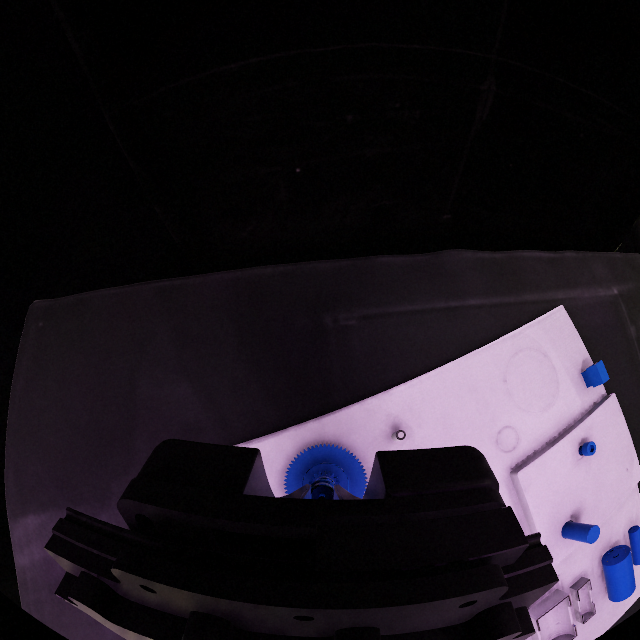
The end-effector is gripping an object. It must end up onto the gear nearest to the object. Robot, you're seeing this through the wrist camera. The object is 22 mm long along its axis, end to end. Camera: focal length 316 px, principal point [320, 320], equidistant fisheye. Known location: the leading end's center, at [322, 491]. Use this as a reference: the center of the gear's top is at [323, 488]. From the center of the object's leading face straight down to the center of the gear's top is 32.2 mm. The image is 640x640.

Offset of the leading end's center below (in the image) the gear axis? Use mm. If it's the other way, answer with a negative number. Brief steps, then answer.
Leading end at [322, 491], gear at [323, 488]
Gap along the axis ≈ 32.2 mm
Pushed straight on, it lands at [324, 485]
Its miss has a component of 3.1 px up in the image
Scale that way ≈ 1.49 px/mm
Offset = 3.1 / 1.49 = 2.1 mm
Answer: -2.1
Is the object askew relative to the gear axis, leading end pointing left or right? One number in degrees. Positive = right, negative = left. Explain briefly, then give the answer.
Leading end at [322, 491]
20 mm back along its center line: [321, 498]
If it were straight, that would be at [321, 496]
The difference has a component of 0.5 px right
At about 2.1 px/mm, that's 0.5 / 2.1 = 0.2 mm
Its back end leans asin(0.2 / 20) = 1° that way, so its leading end points left
Answer: -1
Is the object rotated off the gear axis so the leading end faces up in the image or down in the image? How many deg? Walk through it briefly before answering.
Leading end at [322, 491]
20 mm back along its center line: [321, 498]
If it were straight, that would be at [321, 496]
The difference has a component of 2.9 px down in the image
At about 1.97 px/mm, that's 2.9 / 1.97 = 1.5 mm
Its back end leans asin(1.5 / 20) = 4° that way, so its leading end points up in the image
Answer: up, 4°
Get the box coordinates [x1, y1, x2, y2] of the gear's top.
[312, 477, 335, 500]
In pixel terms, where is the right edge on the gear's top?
[335, 488]
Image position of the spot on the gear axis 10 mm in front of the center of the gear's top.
[323, 490]
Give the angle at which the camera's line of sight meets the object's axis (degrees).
11°
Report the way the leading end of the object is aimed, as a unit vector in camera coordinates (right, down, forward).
[0.03, 0.34, 0.94]
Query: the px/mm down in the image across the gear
1.5
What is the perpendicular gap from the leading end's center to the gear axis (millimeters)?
2.1 mm
